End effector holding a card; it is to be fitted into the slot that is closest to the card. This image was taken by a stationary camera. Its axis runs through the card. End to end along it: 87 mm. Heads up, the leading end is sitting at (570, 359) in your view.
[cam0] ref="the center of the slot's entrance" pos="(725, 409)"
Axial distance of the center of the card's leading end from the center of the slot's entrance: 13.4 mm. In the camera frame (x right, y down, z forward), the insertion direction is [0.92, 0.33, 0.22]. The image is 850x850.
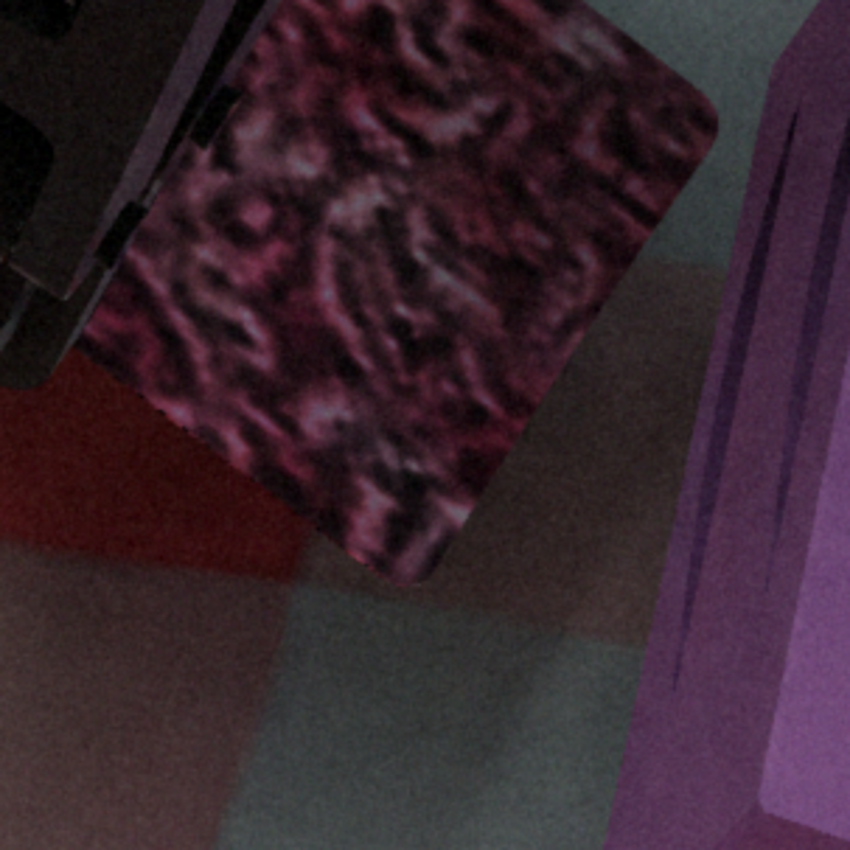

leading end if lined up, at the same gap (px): (572, 354)
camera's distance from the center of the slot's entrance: 51.6 cm
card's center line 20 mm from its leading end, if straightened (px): (339, 277)
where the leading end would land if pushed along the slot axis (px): (722, 414)
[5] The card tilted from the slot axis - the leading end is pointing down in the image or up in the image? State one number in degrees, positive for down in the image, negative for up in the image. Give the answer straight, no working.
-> 17
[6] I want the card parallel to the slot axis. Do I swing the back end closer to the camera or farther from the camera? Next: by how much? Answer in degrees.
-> 5° closer
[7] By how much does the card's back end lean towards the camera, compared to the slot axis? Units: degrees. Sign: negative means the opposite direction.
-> -5
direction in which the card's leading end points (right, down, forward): [0.79, 0.60, 0.13]
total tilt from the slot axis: 18°
